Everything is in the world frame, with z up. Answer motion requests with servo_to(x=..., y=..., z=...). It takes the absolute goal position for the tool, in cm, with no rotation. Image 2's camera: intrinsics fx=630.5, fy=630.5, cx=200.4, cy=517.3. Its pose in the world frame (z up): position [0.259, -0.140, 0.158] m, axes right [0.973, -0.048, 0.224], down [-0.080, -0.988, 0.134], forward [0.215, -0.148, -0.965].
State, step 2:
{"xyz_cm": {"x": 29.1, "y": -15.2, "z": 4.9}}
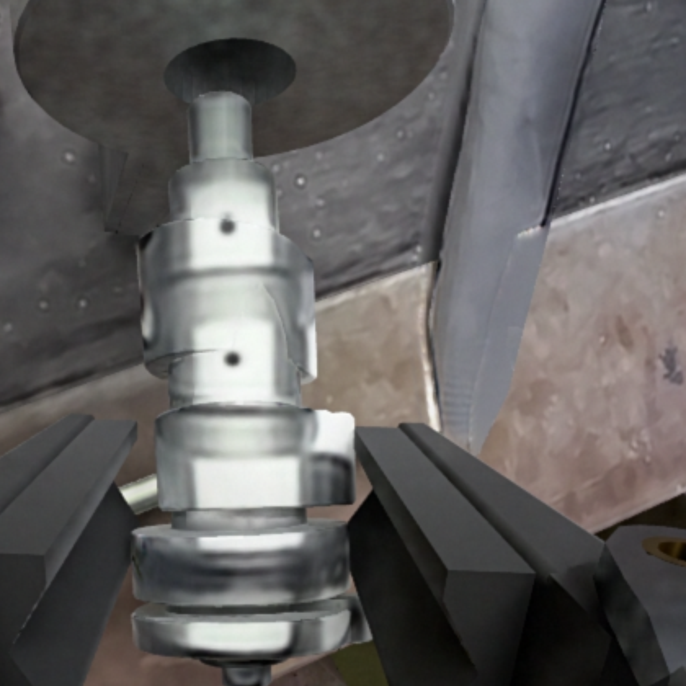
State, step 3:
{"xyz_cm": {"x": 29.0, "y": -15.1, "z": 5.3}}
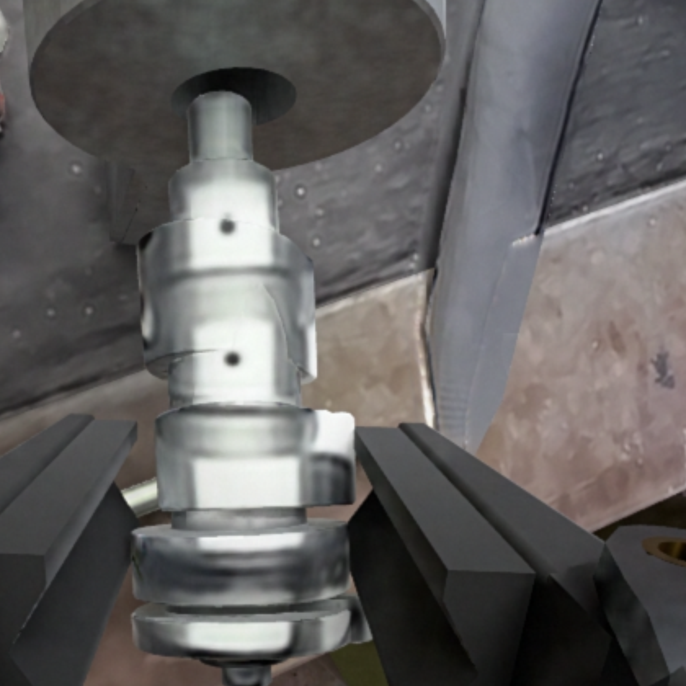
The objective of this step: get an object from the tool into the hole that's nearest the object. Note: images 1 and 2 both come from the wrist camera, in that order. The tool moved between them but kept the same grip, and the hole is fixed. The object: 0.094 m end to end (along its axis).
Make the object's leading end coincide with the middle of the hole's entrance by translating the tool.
servo_to(x=29.2, y=-15.1, z=5.4)
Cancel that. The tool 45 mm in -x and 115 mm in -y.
servo_to(x=24.5, y=-26.6, z=5.3)
